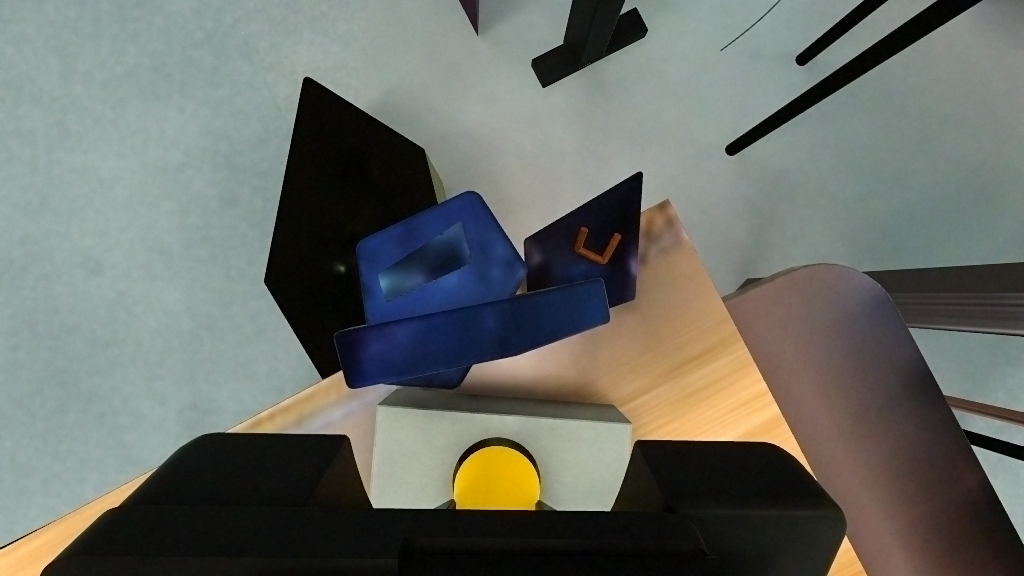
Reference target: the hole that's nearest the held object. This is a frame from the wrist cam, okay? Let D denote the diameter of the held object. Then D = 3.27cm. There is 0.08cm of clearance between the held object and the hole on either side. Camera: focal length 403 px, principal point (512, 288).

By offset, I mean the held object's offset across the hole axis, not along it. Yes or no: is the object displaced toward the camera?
No
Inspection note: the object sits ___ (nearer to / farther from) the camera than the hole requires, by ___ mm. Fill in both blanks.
Farther from, 1.6 mm
